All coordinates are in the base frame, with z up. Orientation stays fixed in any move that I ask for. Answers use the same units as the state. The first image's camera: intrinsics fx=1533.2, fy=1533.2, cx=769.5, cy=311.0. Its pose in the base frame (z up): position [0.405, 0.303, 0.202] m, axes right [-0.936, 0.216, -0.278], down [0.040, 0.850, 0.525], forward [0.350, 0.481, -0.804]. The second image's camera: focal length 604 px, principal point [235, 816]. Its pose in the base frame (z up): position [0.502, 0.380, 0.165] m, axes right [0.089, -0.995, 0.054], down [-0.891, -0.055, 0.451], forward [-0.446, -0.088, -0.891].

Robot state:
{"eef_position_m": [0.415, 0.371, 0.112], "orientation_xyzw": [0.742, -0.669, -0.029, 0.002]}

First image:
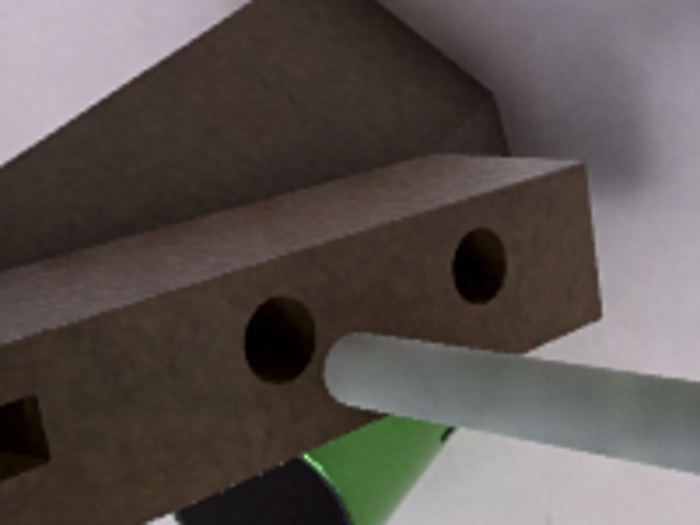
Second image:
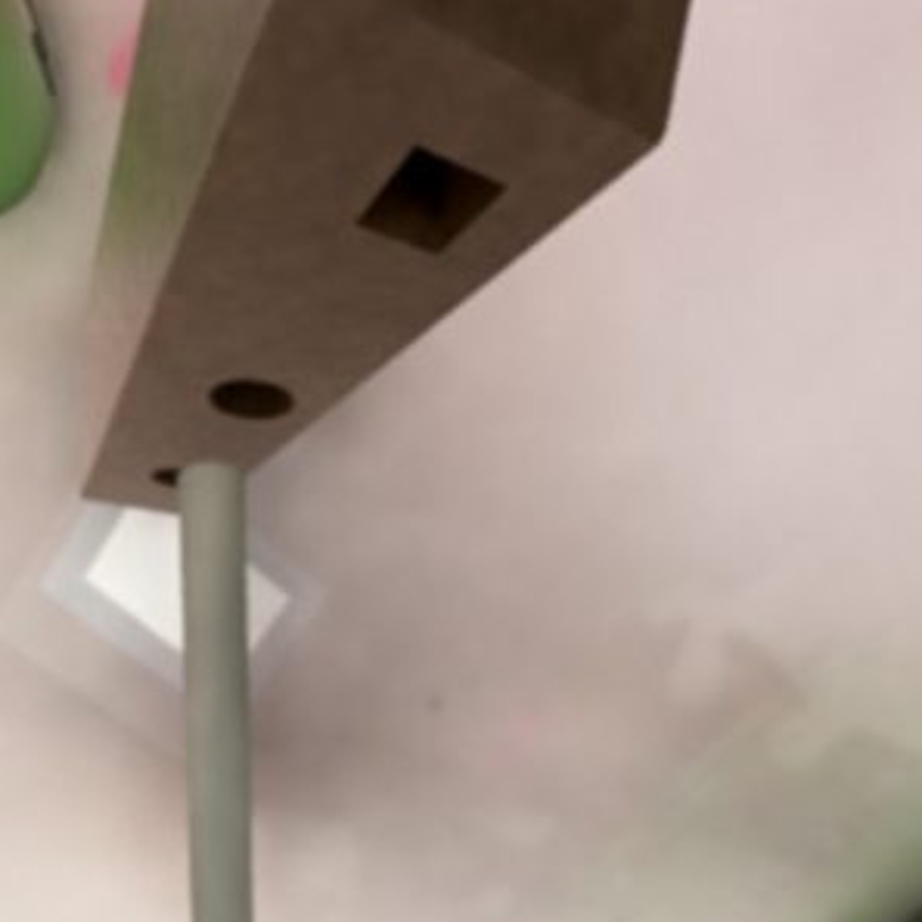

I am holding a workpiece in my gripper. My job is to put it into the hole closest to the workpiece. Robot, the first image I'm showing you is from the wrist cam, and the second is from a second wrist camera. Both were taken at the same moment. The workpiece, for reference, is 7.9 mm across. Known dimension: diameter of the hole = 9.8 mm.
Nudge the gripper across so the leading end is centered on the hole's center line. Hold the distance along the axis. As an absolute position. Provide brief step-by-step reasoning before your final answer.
Now at [0.415, 0.371, 0.112]
Move by [0.000, -0.004, 0.002]
x: 0.415 + 0.000 = 0.415
y: 0.371 - 0.004 = 0.367
z: 0.112 + 0.002 = 0.114
Answer: [0.415, 0.367, 0.114]

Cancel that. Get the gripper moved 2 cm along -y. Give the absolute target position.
[0.415, 0.351, 0.112]
